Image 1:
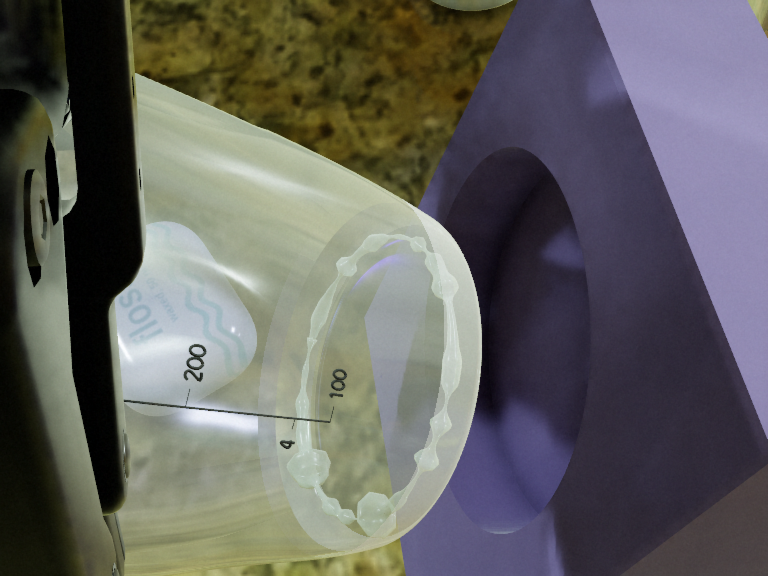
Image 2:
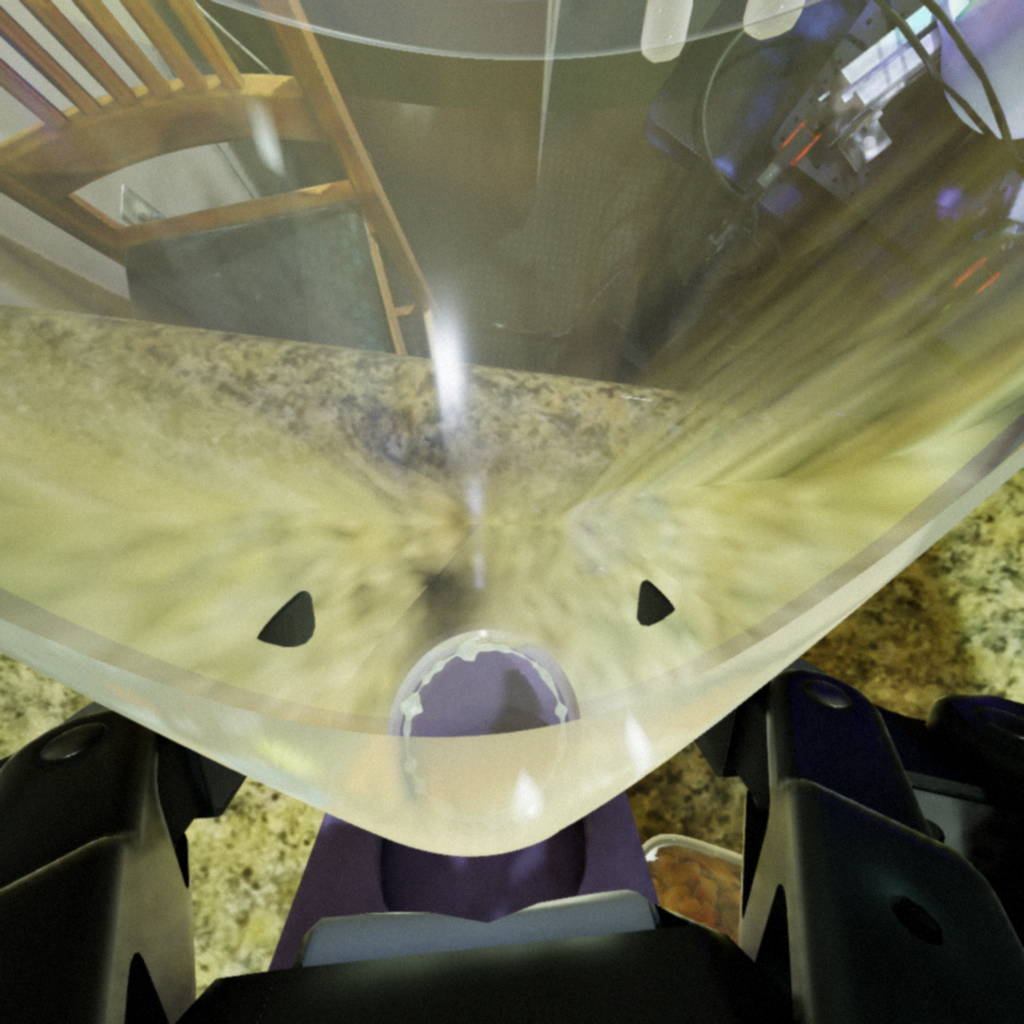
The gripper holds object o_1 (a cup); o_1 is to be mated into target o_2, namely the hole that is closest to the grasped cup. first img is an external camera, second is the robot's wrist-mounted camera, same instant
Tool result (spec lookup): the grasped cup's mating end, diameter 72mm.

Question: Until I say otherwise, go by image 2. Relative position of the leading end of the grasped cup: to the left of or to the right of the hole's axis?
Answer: right
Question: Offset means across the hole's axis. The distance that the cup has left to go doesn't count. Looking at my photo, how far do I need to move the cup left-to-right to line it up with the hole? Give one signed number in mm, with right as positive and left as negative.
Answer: -1.0 mm
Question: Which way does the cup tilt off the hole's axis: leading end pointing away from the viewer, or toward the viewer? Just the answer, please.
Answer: away
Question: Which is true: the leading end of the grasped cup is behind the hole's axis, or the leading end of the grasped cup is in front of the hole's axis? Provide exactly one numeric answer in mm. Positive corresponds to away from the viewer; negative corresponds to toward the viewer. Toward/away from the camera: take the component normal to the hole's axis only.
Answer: 16.4
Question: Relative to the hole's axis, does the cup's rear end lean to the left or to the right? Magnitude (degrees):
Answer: left, 0.5°
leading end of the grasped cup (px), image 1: (388, 379)
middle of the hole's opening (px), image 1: (492, 339)
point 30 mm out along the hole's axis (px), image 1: (342, 333)
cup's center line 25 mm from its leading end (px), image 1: (277, 359)
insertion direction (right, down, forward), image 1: [0.95, 0.05, 0.32]
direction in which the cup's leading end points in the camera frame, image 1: [0.84, 0.20, 0.50]
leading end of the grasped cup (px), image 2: (485, 723)
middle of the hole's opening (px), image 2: (484, 798)
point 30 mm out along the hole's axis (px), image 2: (483, 744)
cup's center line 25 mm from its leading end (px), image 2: (484, 693)
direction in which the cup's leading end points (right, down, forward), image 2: [-0.03, 0.77, 0.64]
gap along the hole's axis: 16.1 mm
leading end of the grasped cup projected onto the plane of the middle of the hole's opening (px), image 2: (486, 750)
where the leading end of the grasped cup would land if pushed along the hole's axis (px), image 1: (462, 380)
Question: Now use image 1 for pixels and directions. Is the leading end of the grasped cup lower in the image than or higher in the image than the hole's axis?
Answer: lower
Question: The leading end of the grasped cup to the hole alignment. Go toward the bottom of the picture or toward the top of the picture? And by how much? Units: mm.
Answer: up, 8.4 mm
